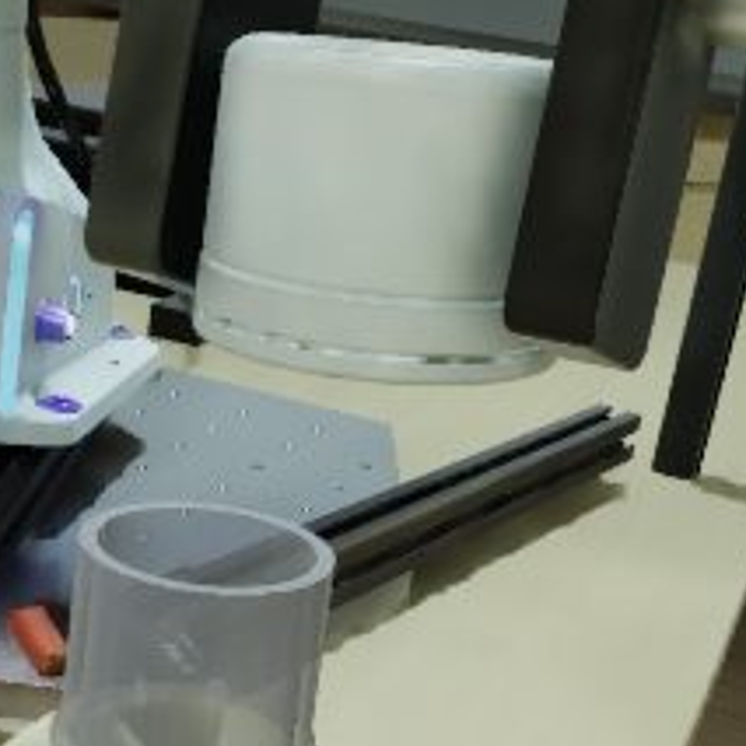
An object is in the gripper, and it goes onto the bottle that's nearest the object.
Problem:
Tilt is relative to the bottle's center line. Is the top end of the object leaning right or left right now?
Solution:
Left
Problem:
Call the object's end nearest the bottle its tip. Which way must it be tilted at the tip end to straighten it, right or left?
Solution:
left
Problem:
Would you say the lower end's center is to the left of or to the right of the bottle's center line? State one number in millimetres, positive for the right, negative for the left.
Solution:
13
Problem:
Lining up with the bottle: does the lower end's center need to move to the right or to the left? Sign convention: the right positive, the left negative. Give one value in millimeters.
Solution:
-13
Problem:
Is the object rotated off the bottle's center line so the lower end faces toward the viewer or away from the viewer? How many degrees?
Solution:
0°
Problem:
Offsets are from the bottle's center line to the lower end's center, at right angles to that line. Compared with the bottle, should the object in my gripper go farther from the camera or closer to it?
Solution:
It should go farther from the camera.
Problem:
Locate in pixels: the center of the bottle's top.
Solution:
[209, 543]
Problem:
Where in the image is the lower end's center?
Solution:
[374, 343]
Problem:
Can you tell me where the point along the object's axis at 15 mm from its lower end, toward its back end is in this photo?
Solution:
[393, 163]
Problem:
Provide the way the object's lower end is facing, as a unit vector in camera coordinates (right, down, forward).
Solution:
[-0.09, 0.90, 0.42]
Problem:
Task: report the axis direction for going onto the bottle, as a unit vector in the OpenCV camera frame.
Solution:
[-0.14, 0.90, 0.42]
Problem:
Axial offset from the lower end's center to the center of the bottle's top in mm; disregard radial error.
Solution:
23 mm
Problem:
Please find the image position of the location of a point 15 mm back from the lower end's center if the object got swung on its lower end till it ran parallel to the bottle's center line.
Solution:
[402, 164]
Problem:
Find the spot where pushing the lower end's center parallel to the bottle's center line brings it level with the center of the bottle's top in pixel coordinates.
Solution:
[337, 586]
